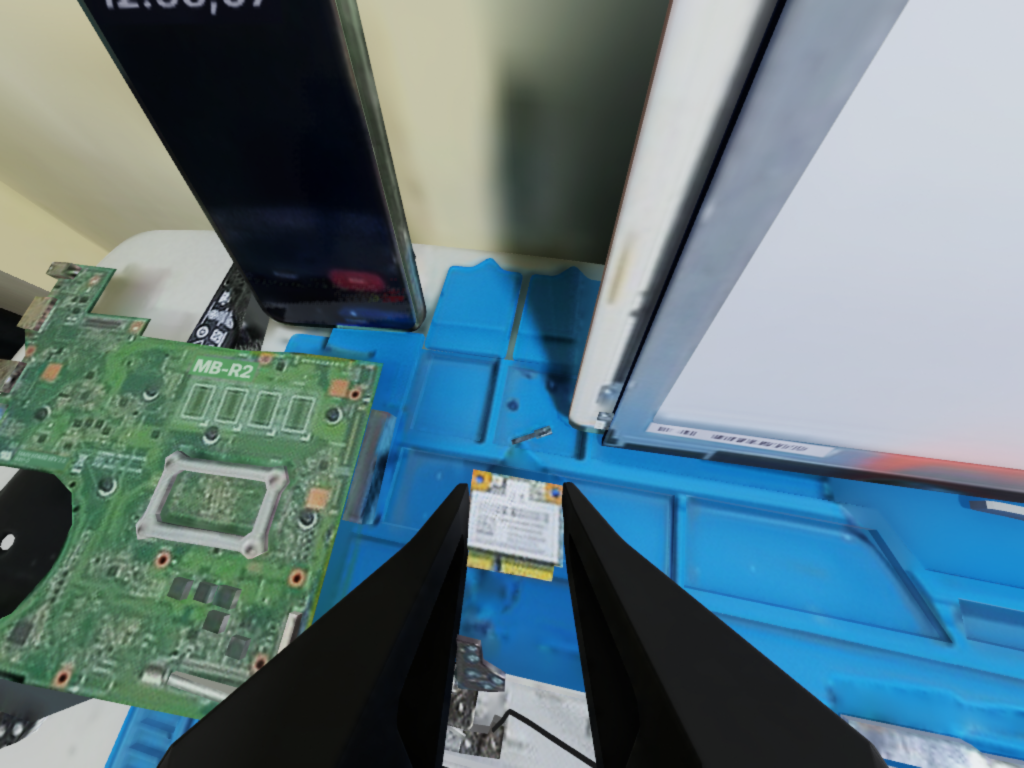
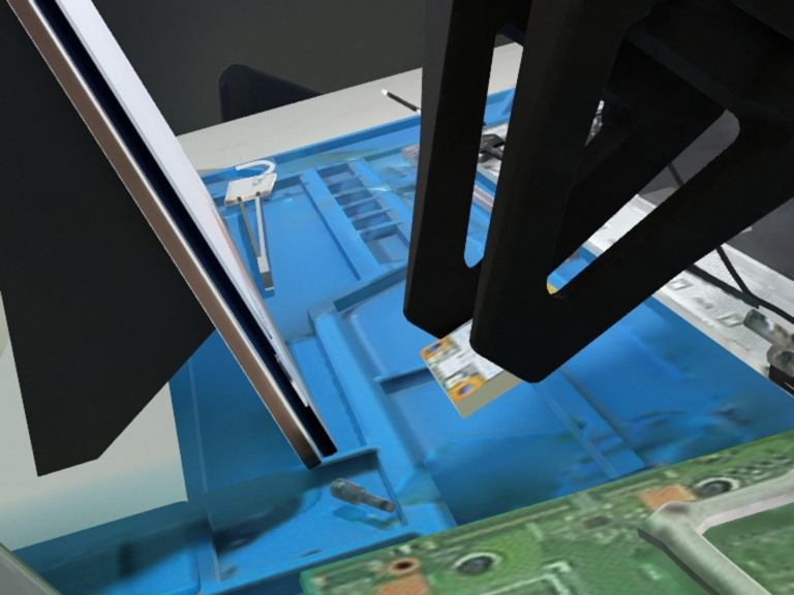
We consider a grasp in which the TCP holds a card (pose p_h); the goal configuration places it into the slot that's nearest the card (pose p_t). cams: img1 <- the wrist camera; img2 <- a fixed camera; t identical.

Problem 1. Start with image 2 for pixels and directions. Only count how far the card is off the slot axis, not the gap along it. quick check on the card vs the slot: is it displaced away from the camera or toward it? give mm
toward the camera, 0.9 mm

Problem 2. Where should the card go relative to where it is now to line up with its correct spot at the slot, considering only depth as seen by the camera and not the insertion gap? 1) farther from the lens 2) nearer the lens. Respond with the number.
1

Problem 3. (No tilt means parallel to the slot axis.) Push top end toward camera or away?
away

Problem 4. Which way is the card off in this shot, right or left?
It's off to the right.

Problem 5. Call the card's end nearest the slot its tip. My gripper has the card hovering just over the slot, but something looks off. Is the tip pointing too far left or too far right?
Too far right.

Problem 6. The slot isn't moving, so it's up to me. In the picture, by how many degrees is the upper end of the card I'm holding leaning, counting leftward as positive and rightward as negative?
14°
